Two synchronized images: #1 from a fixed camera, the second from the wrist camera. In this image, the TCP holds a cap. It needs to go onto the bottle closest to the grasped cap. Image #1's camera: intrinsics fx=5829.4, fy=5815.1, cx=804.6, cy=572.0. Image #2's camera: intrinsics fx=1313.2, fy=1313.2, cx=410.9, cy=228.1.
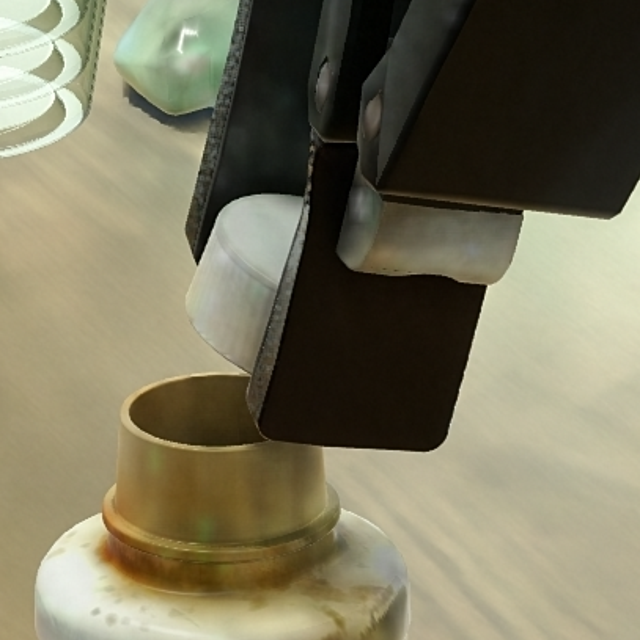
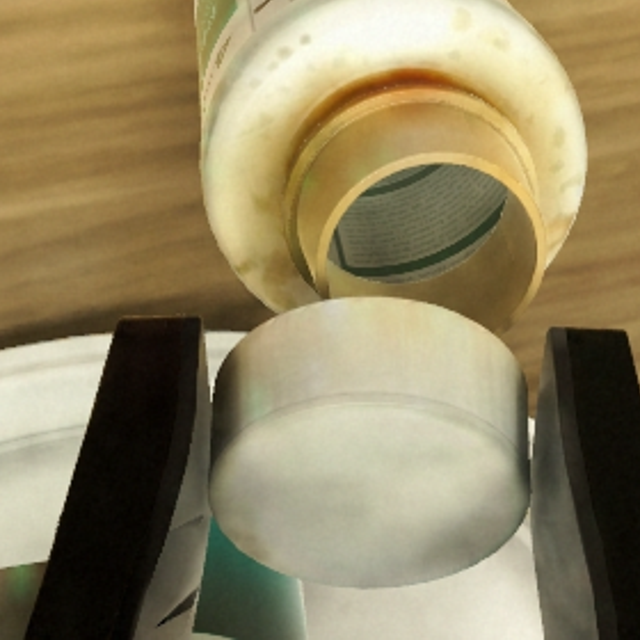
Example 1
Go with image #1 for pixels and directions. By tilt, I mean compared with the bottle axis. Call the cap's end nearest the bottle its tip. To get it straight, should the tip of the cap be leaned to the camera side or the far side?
Lean it 4° to the camera side.

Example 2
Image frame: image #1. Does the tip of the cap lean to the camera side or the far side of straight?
It leans to the far side, by 4°.

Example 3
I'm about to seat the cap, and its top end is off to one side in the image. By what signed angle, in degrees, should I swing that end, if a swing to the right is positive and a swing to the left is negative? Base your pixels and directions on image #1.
-19°

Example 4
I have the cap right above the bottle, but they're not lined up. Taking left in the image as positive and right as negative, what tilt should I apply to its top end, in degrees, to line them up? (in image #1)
19°

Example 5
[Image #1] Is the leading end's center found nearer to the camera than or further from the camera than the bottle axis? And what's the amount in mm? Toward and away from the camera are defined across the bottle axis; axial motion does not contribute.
5.3 mm nearer

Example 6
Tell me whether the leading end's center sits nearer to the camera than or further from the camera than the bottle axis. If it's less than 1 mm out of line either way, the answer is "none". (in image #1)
nearer

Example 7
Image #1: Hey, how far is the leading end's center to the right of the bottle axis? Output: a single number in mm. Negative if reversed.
9.5

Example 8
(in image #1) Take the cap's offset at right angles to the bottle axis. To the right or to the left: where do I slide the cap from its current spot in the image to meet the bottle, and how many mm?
To the left, 9.5 mm
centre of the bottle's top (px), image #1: (219, 409)
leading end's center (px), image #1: (304, 343)
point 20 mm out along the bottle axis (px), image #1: (215, 243)
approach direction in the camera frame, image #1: [-0.02, 0.90, 0.43]
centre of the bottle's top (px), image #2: (433, 262)
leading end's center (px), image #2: (371, 399)
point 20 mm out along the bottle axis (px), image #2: (475, 372)
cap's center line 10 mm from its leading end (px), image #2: (370, 492)
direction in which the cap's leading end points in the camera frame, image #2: [-0.02, -0.68, 0.74]
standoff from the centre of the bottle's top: 10.1 mm
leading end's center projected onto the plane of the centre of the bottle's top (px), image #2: (357, 343)
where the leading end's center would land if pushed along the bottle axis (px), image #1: (305, 427)

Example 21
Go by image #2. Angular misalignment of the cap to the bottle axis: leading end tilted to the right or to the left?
right

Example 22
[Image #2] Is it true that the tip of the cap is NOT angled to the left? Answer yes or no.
yes
